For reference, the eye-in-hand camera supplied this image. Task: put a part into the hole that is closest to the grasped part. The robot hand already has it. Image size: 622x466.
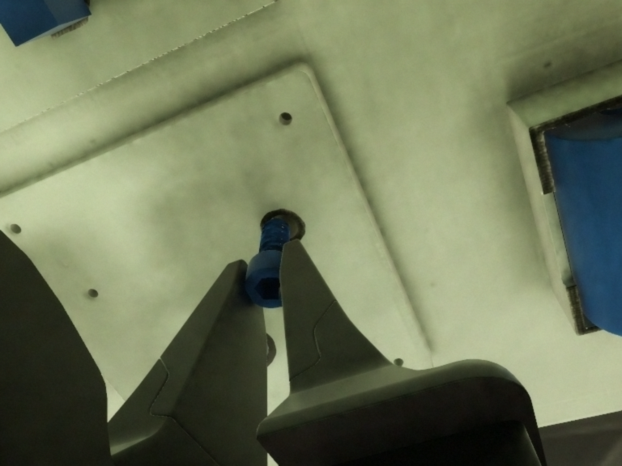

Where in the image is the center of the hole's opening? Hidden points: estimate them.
(282, 228)
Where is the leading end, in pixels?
(276, 229)
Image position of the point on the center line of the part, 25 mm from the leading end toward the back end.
(270, 281)
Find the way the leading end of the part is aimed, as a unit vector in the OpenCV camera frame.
[-0.01, -0.51, 0.86]
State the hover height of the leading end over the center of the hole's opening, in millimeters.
1.4 mm
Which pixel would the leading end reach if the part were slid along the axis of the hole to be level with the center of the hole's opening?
(276, 227)
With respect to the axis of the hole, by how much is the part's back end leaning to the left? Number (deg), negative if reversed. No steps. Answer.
-4
